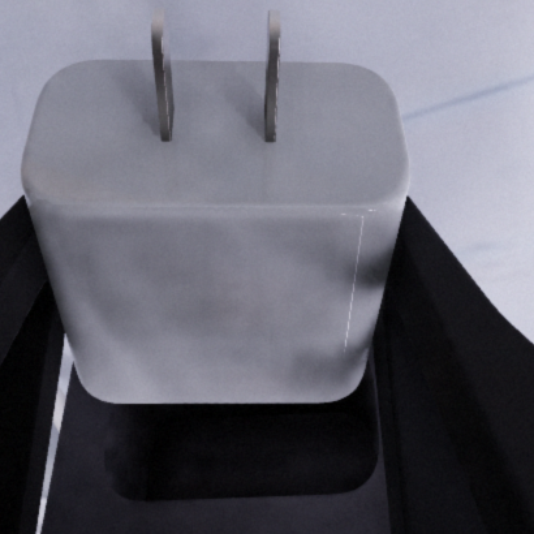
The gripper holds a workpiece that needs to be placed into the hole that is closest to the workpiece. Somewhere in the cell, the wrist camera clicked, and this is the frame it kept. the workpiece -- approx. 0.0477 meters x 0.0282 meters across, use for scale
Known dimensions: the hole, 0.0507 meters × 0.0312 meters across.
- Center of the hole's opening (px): (240, 415)
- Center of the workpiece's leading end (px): (222, 336)
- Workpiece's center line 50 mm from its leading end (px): (218, 116)
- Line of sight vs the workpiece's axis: 32.7 degrees
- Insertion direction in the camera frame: [0.11, 0.64, 0.76]
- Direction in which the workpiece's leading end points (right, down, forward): [-0.03, 0.65, 0.75]
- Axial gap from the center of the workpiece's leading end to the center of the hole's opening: 20.2 mm
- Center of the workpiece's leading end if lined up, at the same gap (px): (224, 361)
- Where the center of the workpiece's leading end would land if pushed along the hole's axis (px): (238, 392)
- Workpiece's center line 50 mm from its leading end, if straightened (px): (161, 122)
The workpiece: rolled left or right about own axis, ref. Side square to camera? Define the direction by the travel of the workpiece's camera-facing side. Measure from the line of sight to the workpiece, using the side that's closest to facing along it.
Left
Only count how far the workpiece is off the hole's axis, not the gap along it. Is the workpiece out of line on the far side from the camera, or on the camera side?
On the far side from the camera, 4.9 mm.
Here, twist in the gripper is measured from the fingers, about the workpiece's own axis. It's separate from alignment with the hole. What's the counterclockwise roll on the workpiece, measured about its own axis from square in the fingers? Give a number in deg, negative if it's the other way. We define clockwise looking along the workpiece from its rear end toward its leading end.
+0.5
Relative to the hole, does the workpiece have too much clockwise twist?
No.
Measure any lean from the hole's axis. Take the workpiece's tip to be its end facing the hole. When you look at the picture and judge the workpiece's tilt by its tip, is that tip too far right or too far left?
The tip is too far left.
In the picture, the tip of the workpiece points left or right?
left
